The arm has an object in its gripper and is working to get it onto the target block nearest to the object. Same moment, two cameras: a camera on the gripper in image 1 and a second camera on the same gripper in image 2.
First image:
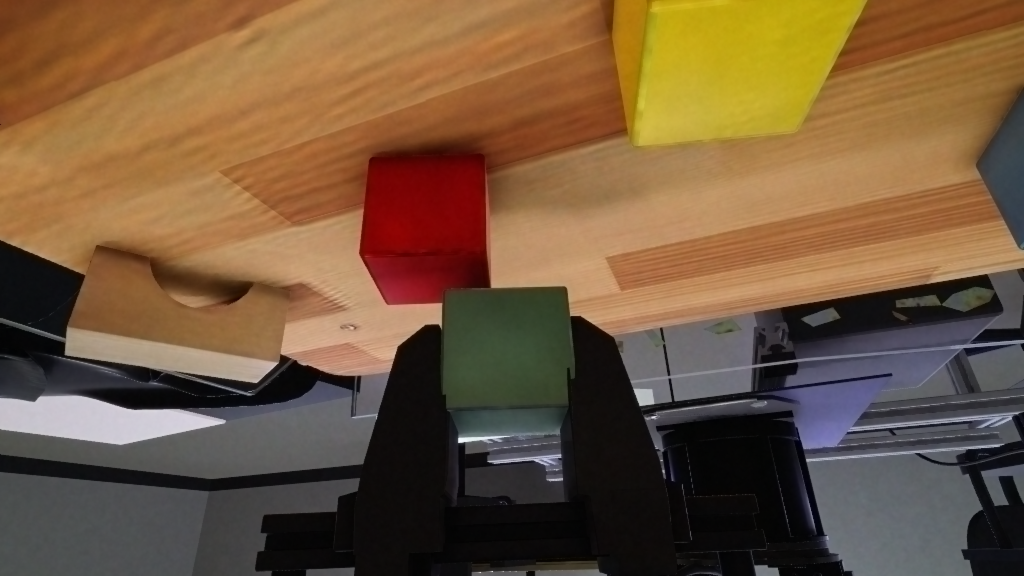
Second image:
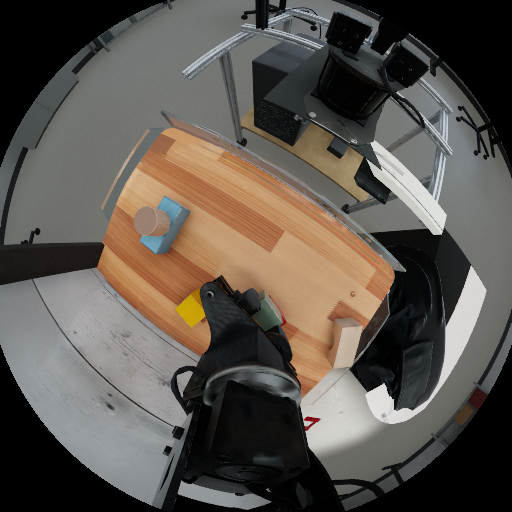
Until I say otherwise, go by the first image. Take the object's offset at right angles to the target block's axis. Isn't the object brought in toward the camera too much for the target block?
No
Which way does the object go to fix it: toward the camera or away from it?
Toward the camera, 1.1 mm.
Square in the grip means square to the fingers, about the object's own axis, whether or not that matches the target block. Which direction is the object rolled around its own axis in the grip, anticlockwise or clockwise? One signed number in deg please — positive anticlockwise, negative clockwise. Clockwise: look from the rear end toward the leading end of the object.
-1
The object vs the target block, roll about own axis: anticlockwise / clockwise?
Clockwise
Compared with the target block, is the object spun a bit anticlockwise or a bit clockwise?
clockwise
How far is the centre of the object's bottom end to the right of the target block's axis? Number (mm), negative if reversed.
18.9
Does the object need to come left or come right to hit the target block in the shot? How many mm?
Left, 18.9 mm
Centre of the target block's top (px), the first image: (431, 281)
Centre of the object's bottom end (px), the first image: (504, 312)
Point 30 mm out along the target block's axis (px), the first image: (426, 396)
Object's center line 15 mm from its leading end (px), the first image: (506, 368)
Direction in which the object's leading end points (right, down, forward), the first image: [-0.04, -0.89, 0.45]
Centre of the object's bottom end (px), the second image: (259, 308)
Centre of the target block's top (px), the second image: (268, 320)
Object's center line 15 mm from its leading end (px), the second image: (259, 314)
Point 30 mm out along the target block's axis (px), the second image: (269, 333)
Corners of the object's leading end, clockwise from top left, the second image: (239, 304), (264, 288), (280, 312), (256, 326)
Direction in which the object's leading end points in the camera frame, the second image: [0.02, -0.06, 1.00]
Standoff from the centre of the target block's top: 8.0 mm
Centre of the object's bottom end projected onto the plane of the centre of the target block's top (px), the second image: (259, 305)
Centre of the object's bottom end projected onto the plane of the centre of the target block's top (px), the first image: (503, 284)
